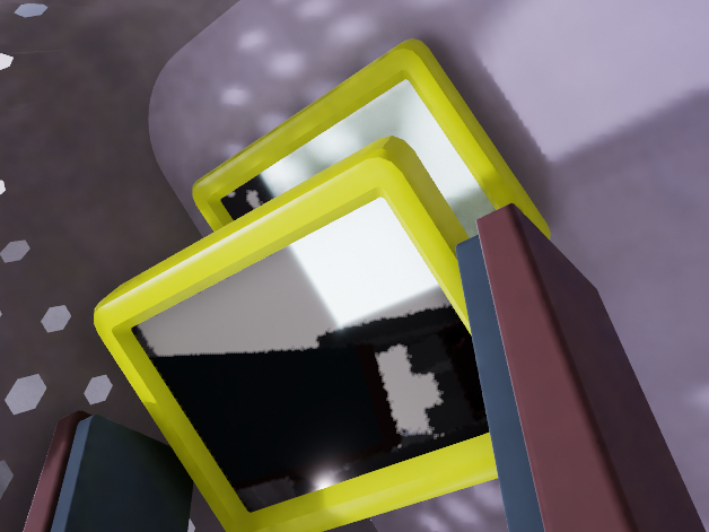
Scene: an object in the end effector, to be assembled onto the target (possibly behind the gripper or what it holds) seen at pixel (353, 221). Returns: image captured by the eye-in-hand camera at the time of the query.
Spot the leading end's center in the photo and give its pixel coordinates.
(323, 345)
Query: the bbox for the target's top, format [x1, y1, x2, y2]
[181, 38, 556, 375]
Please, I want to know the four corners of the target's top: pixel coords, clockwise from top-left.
(181, 191), (408, 38), (556, 257), (306, 375)
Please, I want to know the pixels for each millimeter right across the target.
5.6
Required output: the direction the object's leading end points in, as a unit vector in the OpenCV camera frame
[0.32, -0.22, 0.92]
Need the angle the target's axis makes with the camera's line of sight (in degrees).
29.4°
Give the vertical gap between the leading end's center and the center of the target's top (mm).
28 mm
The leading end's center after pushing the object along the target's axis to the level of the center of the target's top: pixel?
(378, 254)
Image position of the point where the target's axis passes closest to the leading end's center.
(291, 303)
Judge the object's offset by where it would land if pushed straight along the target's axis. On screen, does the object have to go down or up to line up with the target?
Up
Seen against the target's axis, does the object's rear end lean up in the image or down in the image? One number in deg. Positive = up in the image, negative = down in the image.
-0.3
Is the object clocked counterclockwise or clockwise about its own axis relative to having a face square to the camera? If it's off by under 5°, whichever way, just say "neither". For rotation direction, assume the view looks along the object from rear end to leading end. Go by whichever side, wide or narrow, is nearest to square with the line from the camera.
Clockwise
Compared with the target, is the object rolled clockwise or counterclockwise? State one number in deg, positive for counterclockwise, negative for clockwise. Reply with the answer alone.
-2.1
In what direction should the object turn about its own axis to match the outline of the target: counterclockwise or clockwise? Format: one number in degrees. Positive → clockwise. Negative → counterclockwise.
-2.1
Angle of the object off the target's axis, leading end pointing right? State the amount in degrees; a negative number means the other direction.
-0.2
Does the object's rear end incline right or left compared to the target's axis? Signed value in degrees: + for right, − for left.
0.2
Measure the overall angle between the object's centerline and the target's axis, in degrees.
0.4°
